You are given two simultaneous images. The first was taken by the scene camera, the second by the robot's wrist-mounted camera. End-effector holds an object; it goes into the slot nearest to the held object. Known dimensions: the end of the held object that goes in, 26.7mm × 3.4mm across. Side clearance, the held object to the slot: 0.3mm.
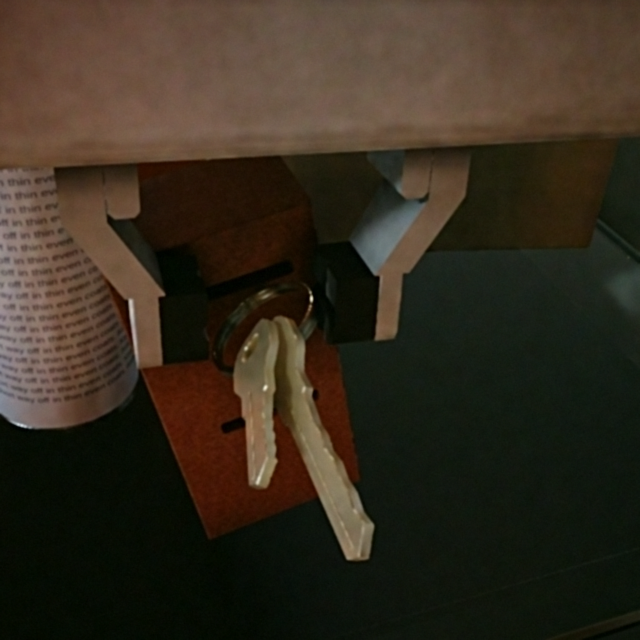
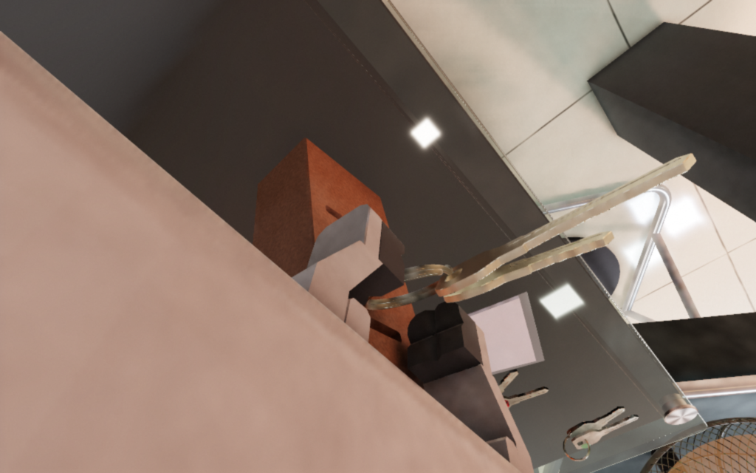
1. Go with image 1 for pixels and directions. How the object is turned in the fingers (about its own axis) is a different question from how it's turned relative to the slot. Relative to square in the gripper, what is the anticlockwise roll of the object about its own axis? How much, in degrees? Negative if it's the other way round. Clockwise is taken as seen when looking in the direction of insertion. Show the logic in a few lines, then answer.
Across its leading end, its midline runs from (233, 312) to (277, 283)
Square in the fingers, that would run from (228, 300) to (281, 296)
So it's rolled about 34° anticlockwise
=> 34

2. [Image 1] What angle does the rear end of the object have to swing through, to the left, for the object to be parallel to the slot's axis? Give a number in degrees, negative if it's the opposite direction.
-5

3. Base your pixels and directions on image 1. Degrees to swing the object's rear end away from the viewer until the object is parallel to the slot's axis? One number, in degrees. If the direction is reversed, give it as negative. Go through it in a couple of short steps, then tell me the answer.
Leading end at (255, 298)
50 mm back along its center line: (300, 434)
If it were straight, that would be at (333, 450)
The difference has a component of 25.9 px toward the viewer
At about 3.62 px/mm, that's 25.9 / 3.62 = 7.2 mm
Its rear end leans asin(7.2 / 50) = 8° that way, so its leading end points away from the viewer
=> 8

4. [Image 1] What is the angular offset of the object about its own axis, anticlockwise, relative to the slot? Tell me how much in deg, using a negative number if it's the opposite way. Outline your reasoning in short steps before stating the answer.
Across its leading end, its midline runs from (233, 312) to (277, 283)
Matched to the slot, that would run from (229, 305) to (281, 291)
So it's rolled about 21° anticlockwise
=> 21

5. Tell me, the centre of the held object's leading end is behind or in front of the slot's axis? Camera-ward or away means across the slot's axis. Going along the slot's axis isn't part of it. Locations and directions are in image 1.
Behind

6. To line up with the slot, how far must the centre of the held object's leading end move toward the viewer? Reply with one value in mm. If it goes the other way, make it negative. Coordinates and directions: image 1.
4.1
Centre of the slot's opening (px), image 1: (237, 284)
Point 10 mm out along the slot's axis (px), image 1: (249, 309)
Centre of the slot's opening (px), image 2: (371, 323)
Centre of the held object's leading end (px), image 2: (368, 305)
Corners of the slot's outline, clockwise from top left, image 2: (337, 300), (399, 332), (402, 343), (338, 312)
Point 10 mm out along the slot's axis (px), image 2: (397, 305)
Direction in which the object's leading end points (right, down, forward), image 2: [-0.82, 0.43, 0.39]
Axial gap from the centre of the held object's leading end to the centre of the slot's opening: 2.3 mm
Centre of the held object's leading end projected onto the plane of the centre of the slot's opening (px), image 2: (362, 309)
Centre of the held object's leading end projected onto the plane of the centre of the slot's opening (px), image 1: (252, 292)

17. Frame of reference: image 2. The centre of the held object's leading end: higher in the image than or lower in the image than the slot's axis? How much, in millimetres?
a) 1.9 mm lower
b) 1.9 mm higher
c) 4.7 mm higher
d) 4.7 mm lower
c
